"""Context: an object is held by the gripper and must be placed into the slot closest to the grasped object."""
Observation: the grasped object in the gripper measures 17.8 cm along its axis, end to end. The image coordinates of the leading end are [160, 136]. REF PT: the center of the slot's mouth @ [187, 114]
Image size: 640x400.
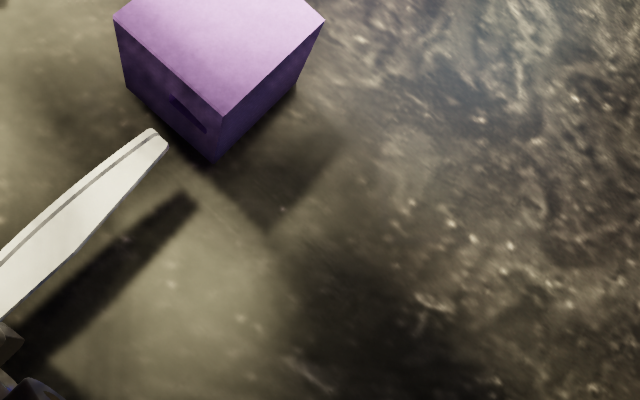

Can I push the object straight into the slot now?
No. Tilt the object's back end 3.9 degrees toward the viewer, pivoting on its leading end. Then slide it straight in.
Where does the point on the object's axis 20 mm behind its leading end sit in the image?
[101, 191]
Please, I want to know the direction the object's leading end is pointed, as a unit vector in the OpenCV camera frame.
[0.64, -0.71, 0.29]
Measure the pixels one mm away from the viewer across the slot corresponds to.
1.2
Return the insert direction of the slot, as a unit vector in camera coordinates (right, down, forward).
[0.61, -0.70, 0.36]
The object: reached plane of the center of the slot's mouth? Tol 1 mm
No
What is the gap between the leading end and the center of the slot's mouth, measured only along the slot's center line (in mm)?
9.5 mm
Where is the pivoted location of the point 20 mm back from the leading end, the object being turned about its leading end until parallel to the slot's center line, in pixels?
[101, 190]
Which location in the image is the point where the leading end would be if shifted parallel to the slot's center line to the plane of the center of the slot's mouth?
[186, 113]
